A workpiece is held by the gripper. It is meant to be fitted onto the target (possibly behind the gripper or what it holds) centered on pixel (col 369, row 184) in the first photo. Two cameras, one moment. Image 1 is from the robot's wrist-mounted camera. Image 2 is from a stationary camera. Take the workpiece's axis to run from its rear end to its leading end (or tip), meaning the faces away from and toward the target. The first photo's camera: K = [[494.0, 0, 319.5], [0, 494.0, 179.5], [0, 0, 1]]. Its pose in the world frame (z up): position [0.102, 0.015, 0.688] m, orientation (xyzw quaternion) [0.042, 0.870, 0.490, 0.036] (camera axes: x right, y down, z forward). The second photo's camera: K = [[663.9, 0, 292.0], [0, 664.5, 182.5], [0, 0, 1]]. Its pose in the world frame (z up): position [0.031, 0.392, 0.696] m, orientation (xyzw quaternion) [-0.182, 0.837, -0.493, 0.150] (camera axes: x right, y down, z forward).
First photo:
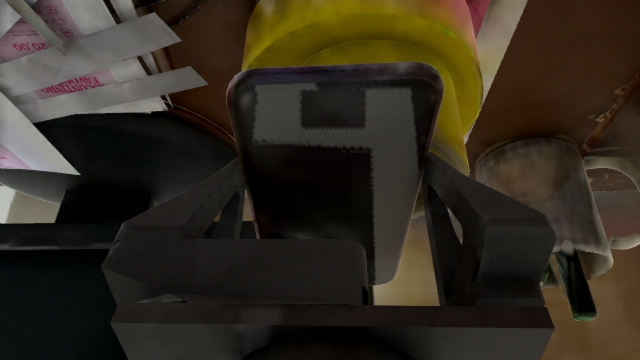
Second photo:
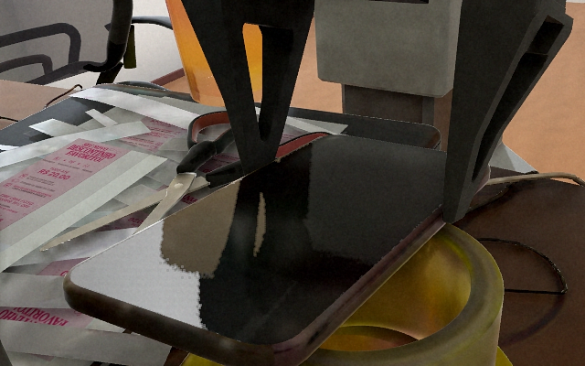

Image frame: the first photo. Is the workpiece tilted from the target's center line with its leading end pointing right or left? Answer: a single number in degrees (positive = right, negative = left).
-0.5
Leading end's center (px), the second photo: [314, 228]
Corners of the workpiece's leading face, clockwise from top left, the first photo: [222, 59], [446, 58], [397, 276], [268, 275]
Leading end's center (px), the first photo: [333, 196]
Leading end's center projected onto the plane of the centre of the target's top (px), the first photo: [333, 178]
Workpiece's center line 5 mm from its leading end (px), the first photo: [333, 205]
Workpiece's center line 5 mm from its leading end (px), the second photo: [315, 215]
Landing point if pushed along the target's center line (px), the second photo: [316, 252]

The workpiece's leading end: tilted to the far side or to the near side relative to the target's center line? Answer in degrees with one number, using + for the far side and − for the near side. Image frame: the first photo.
7.2

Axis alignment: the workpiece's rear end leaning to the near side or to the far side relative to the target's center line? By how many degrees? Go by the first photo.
Near side, 7.2 deg
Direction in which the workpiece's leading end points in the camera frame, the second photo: [0.00, 0.93, 0.37]
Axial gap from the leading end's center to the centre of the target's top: 10.1 mm

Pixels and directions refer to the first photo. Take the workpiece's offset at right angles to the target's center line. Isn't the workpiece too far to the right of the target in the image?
No

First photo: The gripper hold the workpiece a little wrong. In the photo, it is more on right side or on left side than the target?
Left side
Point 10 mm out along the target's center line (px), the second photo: [353, 248]
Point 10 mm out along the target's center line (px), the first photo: [369, 202]

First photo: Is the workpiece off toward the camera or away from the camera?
toward the camera

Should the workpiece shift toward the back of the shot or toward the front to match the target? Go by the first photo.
Toward the back
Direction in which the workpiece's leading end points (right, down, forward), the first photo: [0.02, -0.78, 0.62]
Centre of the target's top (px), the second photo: [353, 273]

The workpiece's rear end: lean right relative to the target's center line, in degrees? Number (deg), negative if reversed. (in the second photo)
3.9

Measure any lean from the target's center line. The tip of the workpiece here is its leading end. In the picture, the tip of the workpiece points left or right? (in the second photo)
left

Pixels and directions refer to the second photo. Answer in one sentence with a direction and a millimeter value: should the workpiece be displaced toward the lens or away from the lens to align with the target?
It should be displaced 13.5 mm toward the lens.

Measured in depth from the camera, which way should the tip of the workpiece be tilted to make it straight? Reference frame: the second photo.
Away from the camera

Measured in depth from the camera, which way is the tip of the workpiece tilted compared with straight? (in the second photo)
Toward the camera
